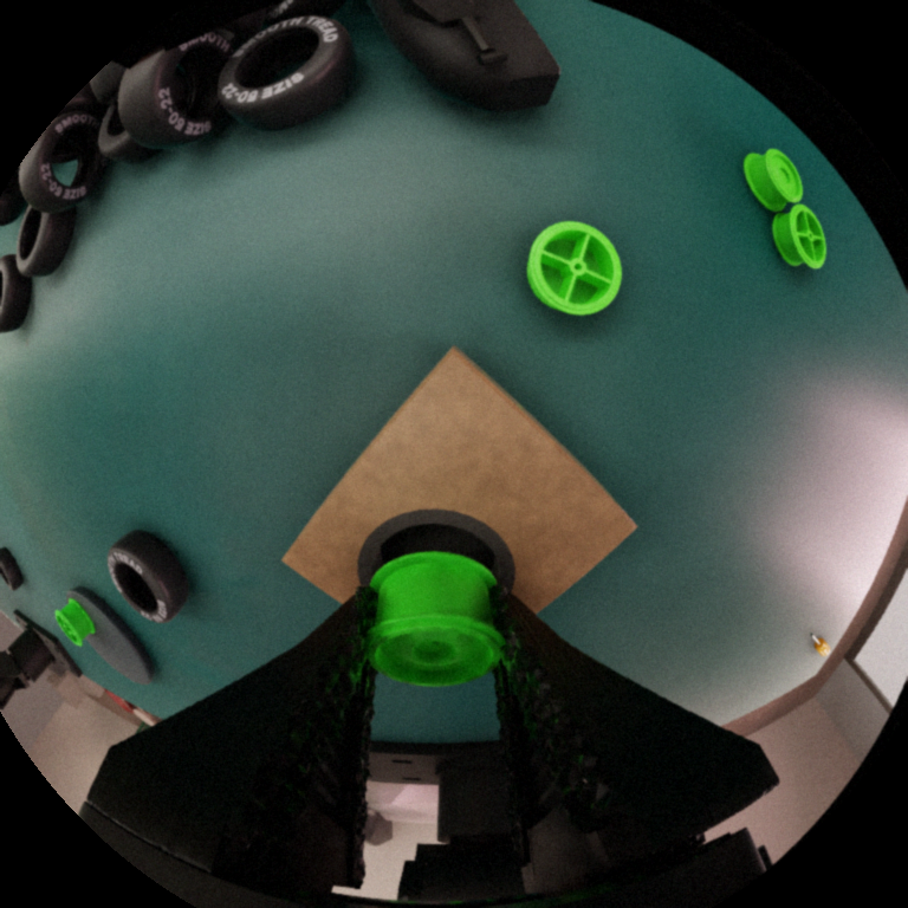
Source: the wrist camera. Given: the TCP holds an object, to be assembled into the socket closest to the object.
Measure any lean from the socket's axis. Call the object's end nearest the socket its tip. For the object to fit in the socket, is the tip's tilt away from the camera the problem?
No
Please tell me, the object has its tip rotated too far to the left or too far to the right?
Too far to the left.
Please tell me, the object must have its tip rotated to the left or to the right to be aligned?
To the right.
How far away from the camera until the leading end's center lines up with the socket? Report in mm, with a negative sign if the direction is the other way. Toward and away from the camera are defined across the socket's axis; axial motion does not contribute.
-0.9
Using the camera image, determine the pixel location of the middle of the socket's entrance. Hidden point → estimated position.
(435, 578)
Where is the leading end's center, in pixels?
(433, 591)
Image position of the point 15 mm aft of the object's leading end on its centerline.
(434, 637)
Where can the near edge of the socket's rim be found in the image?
(440, 523)
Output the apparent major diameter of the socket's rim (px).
128
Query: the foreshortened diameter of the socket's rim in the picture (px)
99
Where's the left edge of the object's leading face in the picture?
(370, 587)
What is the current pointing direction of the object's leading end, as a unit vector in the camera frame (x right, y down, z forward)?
[-0.05, -0.49, 0.87]
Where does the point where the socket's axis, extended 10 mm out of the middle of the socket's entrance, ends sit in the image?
(433, 602)
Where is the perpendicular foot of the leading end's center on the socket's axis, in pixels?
(434, 588)
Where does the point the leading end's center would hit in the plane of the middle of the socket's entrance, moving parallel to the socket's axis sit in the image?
(434, 581)
